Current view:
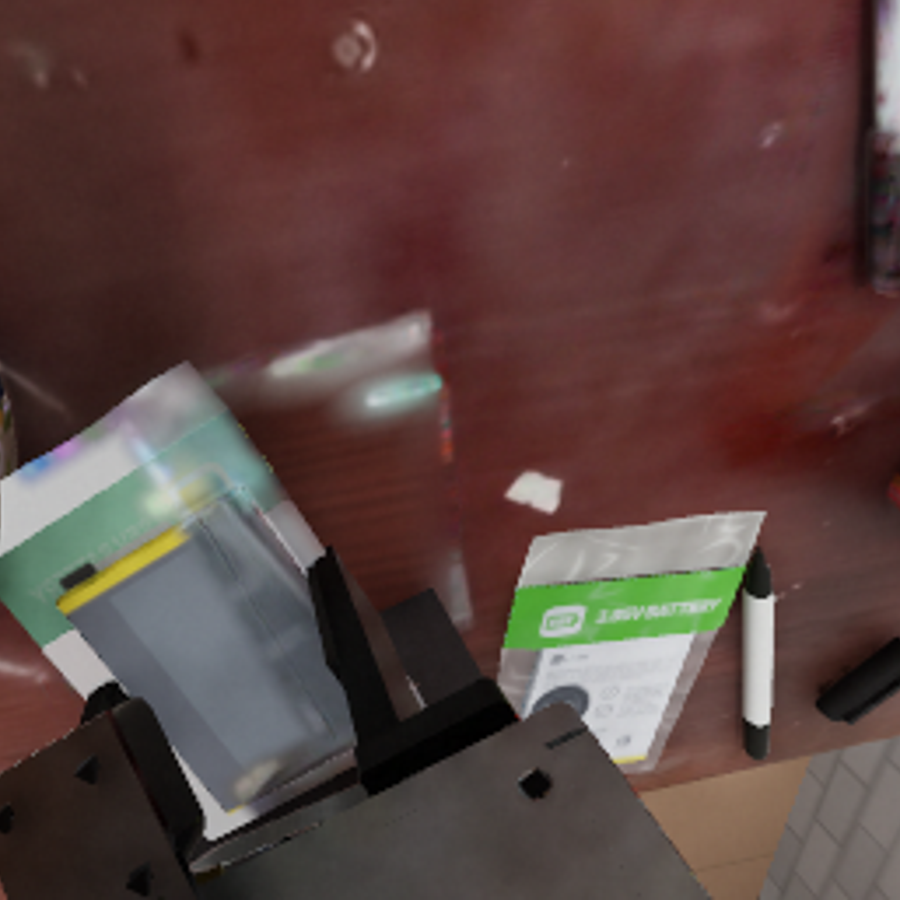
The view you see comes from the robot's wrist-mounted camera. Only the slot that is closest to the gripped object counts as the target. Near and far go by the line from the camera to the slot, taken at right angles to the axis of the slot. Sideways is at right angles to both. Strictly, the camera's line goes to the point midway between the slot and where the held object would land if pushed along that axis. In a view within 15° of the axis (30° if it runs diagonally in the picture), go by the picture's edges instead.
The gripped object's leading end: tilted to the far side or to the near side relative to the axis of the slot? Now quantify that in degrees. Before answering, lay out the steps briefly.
Leading end at [322, 784]
50 mm back along its center line: [231, 666]
If it were straight, that would be at [249, 690]
The difference has a component of 34.8 px to the far side
At about 2.62 px/mm, that's 34.8 / 2.62 = 13.3 mm
Its tail end leans asin(13.3 / 50) = 15° that way, so its leading end points to the near side
Answer: Near side, 15°
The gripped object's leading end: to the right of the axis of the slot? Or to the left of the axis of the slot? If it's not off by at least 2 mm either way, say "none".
Right
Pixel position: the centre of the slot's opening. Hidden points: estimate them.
[310, 816]
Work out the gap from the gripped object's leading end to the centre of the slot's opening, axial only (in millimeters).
6.3 mm
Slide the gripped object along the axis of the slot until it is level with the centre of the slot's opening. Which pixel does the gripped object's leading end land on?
[331, 794]
